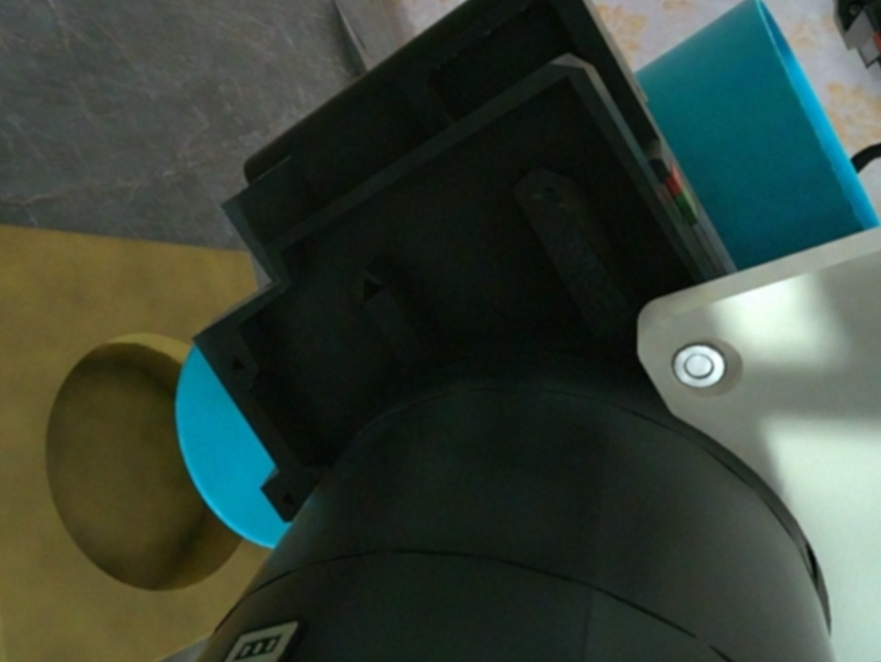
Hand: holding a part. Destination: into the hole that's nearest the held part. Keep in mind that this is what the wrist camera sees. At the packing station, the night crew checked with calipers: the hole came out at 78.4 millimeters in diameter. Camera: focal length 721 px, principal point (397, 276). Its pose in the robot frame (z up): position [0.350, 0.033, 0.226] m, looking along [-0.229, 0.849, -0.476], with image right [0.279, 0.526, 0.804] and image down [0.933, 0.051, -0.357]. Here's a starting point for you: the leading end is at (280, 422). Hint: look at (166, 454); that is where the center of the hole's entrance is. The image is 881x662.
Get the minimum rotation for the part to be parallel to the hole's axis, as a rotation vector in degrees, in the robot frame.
[-6, 1, 0]
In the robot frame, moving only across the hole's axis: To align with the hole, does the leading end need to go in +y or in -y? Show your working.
Move down in the image ≈ -2.9 mm, along [0.99, 0.12, 0.00]
Move away from the camera ≈ -21.2 mm, along [-0.12, 0.99, 0.00]
y: -2.9 × 0.12 + -21.2 × 0.99 = -21.3 mm
Final answer: -y
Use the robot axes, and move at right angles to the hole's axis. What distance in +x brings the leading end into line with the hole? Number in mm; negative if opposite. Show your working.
Move down in the image ≈ -2.9 mm, along [0.99, 0.12, 0.00]
Move away from the camera ≈ -21.2 mm, along [-0.12, 0.99, 0.00]
x: -2.9 × 0.99 + -21.2 × -0.12 = -0.3 mm
Final answer: -0.3
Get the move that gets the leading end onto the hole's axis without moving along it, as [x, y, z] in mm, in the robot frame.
[-0.4, -21.4, 0.0]
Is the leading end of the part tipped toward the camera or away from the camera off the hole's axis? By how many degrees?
Away, 6 deg
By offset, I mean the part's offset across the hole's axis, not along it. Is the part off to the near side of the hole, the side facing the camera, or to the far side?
far
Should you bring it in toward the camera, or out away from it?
In toward the camera
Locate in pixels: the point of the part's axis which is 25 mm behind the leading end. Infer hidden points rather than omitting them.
(335, 400)
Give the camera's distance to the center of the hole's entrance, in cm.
24.0 cm
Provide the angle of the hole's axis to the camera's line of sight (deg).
40 deg
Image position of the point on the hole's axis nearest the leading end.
(230, 430)
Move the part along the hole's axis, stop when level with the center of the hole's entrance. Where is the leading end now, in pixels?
(217, 445)
